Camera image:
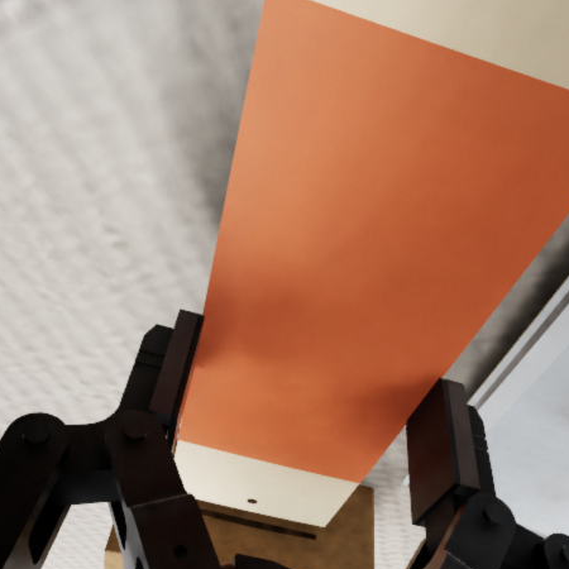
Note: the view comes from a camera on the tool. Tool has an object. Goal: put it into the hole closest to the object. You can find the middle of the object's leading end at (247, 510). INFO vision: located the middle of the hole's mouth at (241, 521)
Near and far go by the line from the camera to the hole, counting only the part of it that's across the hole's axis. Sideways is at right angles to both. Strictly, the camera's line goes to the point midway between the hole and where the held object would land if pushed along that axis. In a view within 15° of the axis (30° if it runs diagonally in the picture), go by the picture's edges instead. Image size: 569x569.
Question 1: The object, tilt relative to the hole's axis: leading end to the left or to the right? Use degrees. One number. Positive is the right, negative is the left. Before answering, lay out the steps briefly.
Leading end at (247, 510)
50 mm back along its center line: (278, 443)
If it were straight, that would be at (280, 444)
The difference has a component of 1.6 px to the left
At about 2.92 px/mm, that's 1.6 / 2.92 = 0.5 mm
Its back end leans asin(0.5 / 50) = 1° that way, so its leading end points to the right
Final answer: 1
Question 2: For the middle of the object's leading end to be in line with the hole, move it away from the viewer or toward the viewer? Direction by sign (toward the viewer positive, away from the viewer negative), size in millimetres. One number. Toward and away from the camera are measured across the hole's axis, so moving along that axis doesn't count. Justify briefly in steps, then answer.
Leading end at (247, 510), hole at (241, 521)
Gap along the axis ≈ 16.3 mm
Pushed straight in, it lands at (239, 526)
Its miss has a component of 5.9 px toward the viewer
Scale that way ≈ 2.01 px/mm
Offset = 5.9 / 2.01 = 2.9 mm
Final answer: -2.9
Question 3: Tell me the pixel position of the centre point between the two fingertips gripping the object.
(314, 369)
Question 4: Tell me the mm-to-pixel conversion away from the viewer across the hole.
2.0
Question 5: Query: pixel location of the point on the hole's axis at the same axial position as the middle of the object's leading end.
(249, 504)
